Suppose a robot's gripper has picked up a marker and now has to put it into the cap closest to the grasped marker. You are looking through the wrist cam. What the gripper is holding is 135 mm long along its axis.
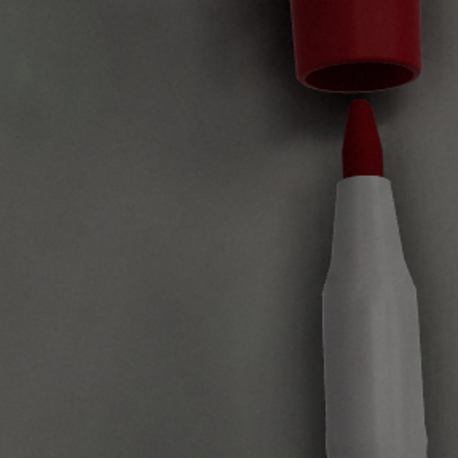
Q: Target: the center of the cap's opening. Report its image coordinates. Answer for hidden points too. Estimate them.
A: (359, 77)
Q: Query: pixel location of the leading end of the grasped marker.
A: (359, 99)
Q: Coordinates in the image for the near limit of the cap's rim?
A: (358, 62)
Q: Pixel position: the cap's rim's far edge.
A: (360, 91)
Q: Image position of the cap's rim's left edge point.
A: (305, 80)
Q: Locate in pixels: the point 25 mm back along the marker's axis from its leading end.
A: (375, 408)
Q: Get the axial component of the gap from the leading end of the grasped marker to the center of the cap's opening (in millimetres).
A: 3.0 mm
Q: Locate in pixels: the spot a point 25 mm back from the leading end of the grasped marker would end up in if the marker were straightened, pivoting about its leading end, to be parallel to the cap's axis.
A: (377, 409)
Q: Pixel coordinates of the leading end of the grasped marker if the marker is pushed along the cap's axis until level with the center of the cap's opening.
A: (357, 59)
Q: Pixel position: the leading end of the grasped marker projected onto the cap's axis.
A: (361, 115)
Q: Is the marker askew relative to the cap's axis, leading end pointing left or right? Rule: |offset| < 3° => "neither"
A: neither
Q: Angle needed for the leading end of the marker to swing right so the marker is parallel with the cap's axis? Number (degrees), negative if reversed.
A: -0.4
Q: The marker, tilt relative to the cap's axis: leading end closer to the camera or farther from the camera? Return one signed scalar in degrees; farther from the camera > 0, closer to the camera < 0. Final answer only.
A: 6.9
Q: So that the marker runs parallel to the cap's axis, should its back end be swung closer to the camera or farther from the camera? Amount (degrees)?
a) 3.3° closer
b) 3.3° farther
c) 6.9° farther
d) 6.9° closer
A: c
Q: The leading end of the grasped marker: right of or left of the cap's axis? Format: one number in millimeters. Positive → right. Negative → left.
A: -0.1
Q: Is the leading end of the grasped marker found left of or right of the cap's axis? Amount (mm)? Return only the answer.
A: left, 0.1 mm
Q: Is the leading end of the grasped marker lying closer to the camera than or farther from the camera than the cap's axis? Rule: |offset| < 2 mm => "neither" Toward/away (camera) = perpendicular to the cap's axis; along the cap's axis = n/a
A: closer
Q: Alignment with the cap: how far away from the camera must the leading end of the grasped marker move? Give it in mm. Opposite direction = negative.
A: 5.6
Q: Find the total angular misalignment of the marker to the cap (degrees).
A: 6.9°
